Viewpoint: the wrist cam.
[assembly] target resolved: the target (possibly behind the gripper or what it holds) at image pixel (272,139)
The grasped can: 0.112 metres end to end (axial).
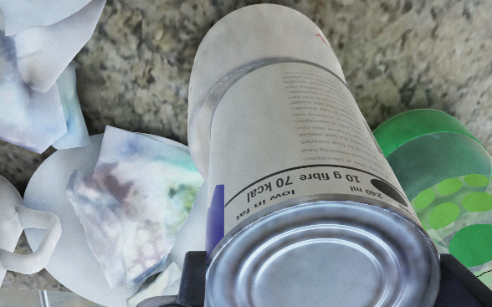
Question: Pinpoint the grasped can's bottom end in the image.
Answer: [284, 131]

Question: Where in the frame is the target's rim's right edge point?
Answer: [351, 125]

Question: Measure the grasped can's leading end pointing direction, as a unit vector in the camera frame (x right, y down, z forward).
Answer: [0.00, -0.57, 0.82]

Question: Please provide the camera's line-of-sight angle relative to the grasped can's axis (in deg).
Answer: 28°

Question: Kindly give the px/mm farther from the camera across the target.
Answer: 1.7

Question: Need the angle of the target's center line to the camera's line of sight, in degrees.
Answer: 28°

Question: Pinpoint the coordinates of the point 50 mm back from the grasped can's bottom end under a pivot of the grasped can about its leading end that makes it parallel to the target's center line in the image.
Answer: [294, 185]

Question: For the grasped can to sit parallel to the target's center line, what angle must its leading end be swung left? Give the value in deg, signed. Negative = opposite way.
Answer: -1

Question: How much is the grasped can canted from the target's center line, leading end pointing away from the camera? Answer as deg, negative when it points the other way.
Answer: -1

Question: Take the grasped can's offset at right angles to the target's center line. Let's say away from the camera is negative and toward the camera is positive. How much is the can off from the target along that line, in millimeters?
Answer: +6.7 mm

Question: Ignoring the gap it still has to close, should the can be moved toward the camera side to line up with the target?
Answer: No
